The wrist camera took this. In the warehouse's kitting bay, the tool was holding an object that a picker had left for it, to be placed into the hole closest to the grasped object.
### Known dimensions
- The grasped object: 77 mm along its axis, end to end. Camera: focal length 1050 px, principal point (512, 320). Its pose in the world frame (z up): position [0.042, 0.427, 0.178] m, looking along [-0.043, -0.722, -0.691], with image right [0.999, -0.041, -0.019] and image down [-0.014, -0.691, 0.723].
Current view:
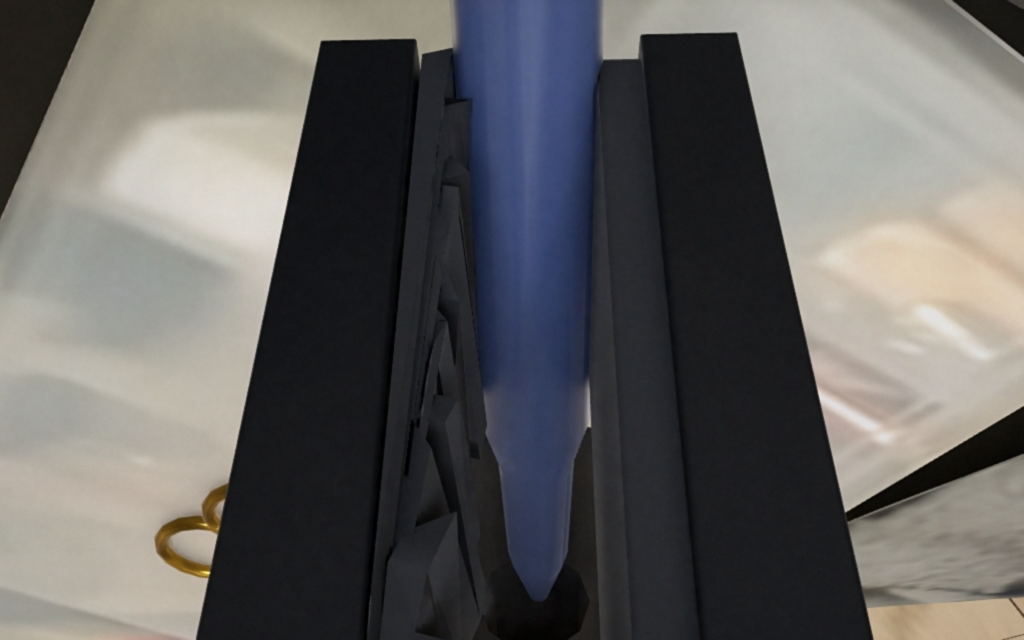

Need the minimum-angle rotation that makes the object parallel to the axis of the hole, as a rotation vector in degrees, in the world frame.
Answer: [5, 0, 1]
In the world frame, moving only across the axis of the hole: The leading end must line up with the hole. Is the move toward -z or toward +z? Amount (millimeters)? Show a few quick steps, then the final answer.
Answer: Move to the right ≈ -0.5 mm, along [1.00, 0.00, -0.05]
Move away from the viewer ≈ 0.2 mm, along [-0.05, 0.00, -1.00]
z: -0.5 × -0.05 + 0.2 × -1.0 = -0.2 mm
Final answer: 0.2 mm -z
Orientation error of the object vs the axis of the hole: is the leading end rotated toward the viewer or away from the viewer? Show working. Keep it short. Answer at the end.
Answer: If it were straight, the object would be seen about 29° from end-on
It's seen about 34° from end-on
Its tail end leans 34 - 29 = 5° away from the viewer, so its leading end points toward the viewer
Final answer: toward
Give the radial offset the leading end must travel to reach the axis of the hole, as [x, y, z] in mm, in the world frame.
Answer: [-0.5, 0.0, -0.2]
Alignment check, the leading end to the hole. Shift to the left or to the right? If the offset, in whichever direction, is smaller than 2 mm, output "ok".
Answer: ok
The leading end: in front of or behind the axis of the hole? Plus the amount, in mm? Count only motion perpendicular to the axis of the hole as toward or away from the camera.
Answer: 0.2 mm in front
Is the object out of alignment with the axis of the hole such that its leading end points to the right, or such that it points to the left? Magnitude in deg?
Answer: 1° left
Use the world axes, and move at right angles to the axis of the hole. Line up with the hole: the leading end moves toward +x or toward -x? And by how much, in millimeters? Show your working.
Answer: Move to the right ≈ -0.5 mm, along [1.00, 0.00, -0.05]
Move away from the viewer ≈ 0.2 mm, along [-0.05, 0.00, -1.00]
x: -0.5 × 1.0 + 0.2 × -0.05 = -0.5 mm
Final answer: 0.5 mm -x
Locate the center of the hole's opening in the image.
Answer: (534, 601)
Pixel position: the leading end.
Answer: (538, 593)
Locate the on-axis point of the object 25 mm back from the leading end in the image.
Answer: (535, 433)
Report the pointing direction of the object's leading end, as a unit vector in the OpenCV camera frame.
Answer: [0.03, 0.75, 0.66]
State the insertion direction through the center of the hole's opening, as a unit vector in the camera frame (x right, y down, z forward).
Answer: [0.04, 0.69, 0.72]
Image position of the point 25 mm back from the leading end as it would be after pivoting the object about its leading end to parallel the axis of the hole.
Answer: (532, 451)
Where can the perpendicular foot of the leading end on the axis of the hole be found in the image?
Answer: (534, 592)
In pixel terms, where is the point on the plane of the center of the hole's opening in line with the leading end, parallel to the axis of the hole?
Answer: (539, 602)
